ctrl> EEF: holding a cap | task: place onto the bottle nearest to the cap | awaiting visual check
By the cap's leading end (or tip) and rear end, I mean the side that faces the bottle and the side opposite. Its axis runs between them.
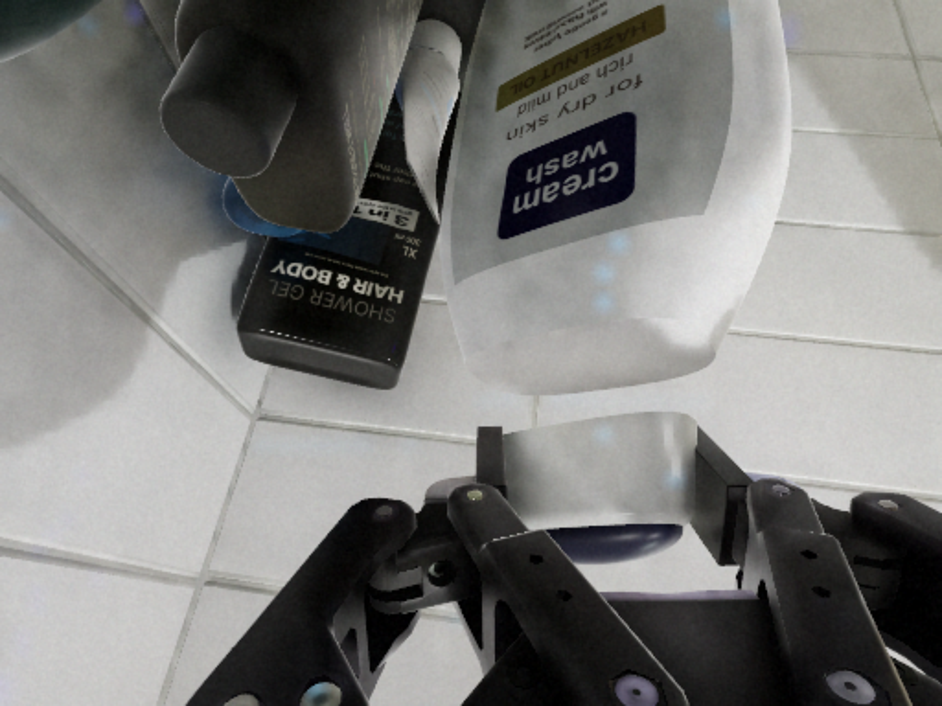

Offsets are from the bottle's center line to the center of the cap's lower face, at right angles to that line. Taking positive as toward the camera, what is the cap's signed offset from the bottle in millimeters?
-31.7 mm
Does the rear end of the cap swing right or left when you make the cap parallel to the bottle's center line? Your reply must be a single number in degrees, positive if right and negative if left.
-7
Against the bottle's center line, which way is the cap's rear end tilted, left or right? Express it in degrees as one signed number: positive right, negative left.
7
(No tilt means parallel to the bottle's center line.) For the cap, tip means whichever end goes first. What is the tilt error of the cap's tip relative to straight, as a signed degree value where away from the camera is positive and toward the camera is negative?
-7°
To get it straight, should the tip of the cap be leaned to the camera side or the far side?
Lean it 7° to the far side.
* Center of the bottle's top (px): (580, 363)
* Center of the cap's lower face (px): (586, 434)
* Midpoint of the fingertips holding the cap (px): (582, 454)
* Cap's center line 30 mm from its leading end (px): (596, 545)
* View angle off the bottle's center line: 63°
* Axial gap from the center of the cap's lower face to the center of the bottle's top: 6.7 mm
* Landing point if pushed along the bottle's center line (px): (587, 412)
